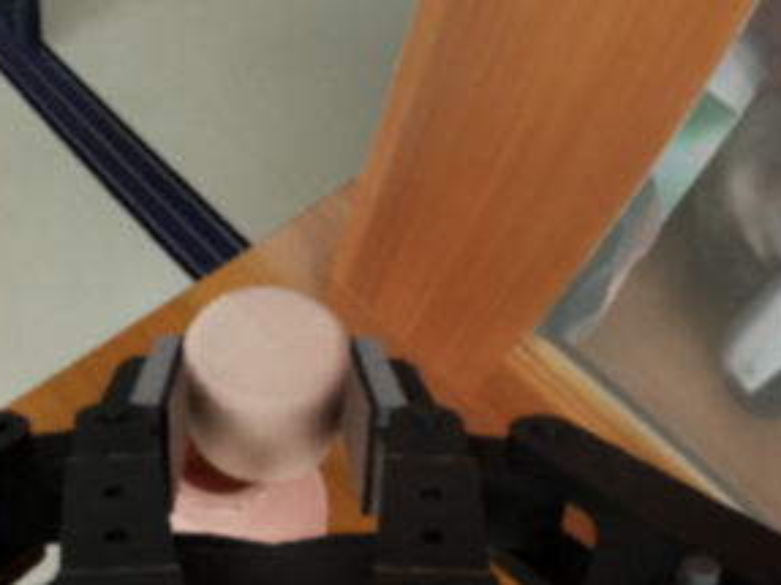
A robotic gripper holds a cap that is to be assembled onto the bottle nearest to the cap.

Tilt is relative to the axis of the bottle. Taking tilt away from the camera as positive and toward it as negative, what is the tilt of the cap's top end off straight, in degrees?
+8°

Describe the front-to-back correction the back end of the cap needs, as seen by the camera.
Leaning toward the camera

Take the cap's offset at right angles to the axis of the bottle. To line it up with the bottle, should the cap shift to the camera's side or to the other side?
the camera's side

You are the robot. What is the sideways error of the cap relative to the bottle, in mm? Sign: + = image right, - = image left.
+8.2 mm

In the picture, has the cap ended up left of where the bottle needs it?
No

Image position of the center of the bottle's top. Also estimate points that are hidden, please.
[221, 441]

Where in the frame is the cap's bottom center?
[265, 417]

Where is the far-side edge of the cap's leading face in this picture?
[281, 360]

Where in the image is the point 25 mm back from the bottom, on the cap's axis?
[267, 348]

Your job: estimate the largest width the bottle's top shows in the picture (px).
128 px

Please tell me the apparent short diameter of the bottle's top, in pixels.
115 px

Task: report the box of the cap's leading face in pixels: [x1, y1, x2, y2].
[189, 359, 339, 482]

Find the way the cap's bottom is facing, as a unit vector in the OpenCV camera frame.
[-0.03, 0.79, 0.61]

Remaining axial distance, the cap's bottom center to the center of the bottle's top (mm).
10.5 mm

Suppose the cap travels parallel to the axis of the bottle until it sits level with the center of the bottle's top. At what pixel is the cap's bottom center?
[259, 435]
